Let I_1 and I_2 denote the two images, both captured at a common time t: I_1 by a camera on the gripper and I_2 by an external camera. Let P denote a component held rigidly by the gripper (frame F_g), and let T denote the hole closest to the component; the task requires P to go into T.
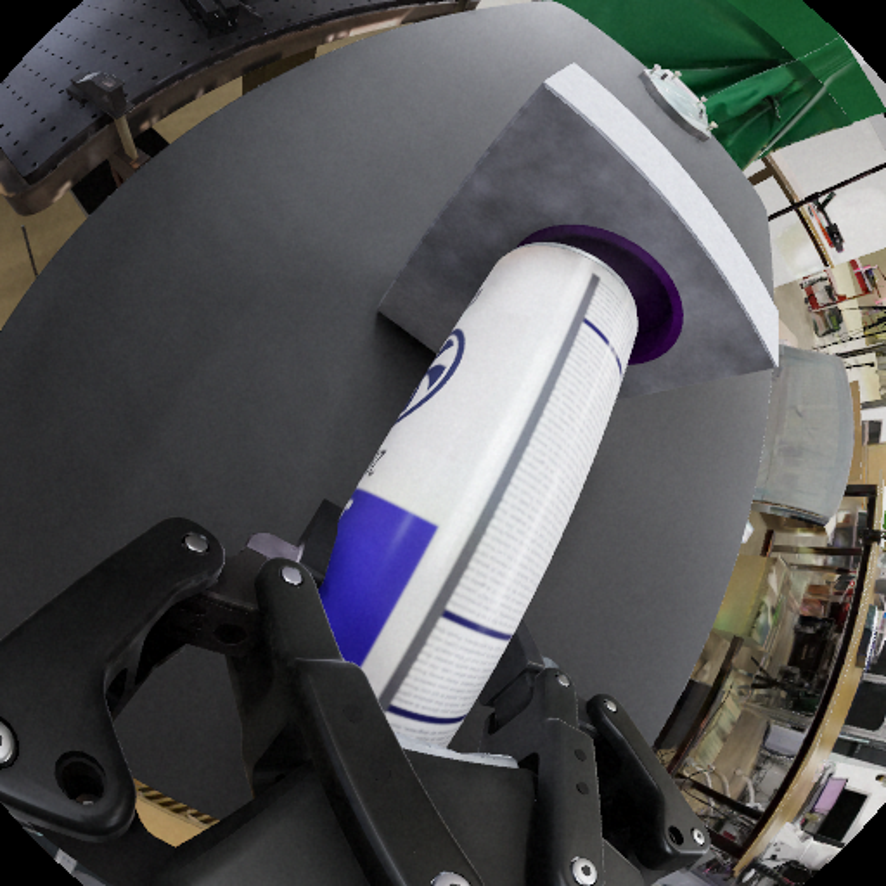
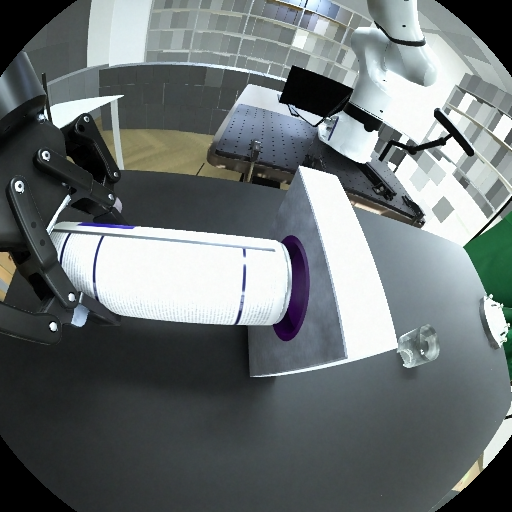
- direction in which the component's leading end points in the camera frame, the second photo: [0.96, 0.09, 0.25]
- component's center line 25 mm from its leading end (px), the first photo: (542, 349)
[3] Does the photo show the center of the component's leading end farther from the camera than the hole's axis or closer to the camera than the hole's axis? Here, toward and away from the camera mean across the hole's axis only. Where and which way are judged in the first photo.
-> farther
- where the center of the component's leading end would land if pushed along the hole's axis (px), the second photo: (279, 283)
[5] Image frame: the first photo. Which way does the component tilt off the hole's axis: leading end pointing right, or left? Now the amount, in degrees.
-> 1.1° left
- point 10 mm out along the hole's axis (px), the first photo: (584, 320)
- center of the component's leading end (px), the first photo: (564, 302)
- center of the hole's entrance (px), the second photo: (284, 288)
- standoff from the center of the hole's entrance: 3 mm
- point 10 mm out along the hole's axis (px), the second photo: (270, 287)
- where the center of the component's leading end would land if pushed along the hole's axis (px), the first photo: (567, 297)
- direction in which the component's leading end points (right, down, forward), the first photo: [0.47, -0.84, 0.28]
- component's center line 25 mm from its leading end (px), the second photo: (241, 280)
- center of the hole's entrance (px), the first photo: (592, 303)
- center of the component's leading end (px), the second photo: (275, 282)
